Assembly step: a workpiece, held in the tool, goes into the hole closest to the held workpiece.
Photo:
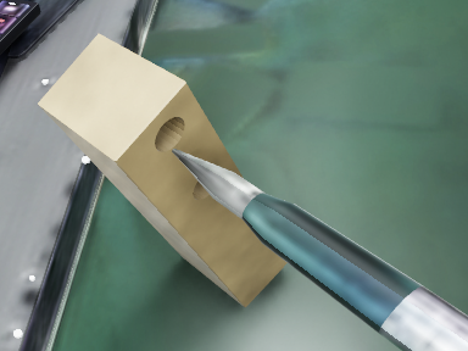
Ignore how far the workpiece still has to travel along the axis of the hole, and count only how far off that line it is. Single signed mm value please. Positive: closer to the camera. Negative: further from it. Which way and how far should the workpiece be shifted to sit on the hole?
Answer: 1.7

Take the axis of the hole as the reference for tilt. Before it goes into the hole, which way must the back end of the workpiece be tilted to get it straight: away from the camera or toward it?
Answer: The back end must be tilted 5° toward the camera.

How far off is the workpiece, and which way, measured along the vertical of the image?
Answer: 2.3 mm toward the bottom

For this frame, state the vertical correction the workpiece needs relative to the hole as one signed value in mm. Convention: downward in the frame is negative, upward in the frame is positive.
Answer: +2.3 mm
